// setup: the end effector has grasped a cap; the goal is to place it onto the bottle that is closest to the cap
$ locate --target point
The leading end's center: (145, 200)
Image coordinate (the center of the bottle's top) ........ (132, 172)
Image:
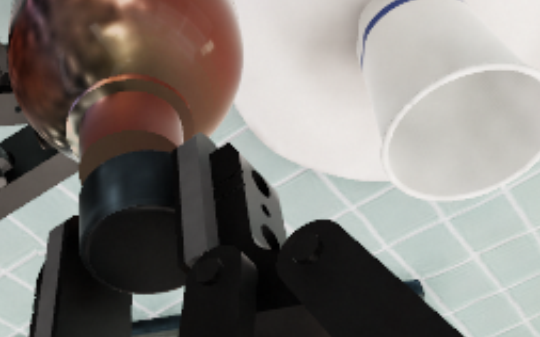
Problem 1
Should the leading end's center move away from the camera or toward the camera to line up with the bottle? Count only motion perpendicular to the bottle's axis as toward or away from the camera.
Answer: Toward
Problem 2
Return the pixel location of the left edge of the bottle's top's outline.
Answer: (78, 175)
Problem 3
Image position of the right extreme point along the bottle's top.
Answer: (187, 168)
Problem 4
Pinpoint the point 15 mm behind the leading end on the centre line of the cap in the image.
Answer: (149, 249)
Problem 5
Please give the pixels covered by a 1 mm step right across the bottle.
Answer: 4.3
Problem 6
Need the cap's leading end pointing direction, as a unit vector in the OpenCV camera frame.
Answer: [-0.07, -0.74, 0.67]
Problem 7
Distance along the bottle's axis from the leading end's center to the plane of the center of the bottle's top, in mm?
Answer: 6.5 mm
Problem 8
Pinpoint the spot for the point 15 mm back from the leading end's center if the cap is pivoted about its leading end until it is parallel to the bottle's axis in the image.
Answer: (149, 249)
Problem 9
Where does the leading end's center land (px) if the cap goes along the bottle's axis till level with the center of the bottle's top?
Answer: (144, 180)
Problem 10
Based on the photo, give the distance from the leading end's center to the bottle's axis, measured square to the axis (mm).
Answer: 3.9 mm
